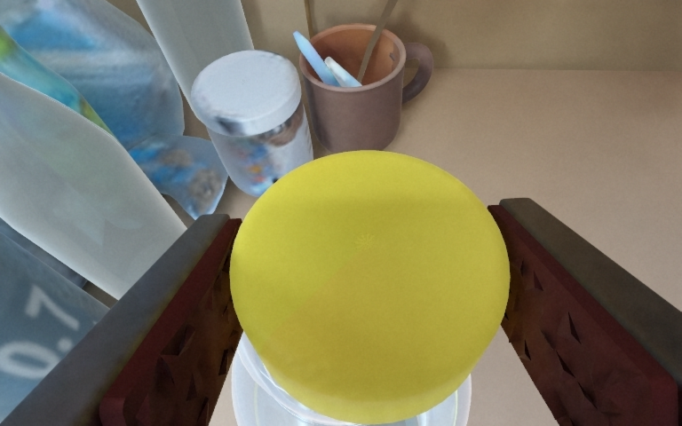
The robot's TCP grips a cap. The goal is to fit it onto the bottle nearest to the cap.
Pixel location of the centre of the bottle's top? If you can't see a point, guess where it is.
(332, 300)
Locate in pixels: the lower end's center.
(366, 295)
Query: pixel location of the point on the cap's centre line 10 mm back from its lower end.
(366, 268)
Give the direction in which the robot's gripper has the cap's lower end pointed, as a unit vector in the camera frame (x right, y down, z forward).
[0.05, 0.59, 0.81]
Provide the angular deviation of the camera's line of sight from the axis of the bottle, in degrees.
21
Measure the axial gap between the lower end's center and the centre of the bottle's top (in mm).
2.8
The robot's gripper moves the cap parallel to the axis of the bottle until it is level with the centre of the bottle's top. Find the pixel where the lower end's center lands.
(366, 301)
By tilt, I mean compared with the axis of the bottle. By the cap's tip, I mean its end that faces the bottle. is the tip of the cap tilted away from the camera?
no
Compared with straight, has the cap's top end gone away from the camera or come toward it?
Away
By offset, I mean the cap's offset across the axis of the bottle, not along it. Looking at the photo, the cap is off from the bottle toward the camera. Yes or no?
Yes
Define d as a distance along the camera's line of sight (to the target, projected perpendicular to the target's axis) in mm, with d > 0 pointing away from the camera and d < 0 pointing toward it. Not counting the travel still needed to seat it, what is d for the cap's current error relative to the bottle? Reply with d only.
-1.2
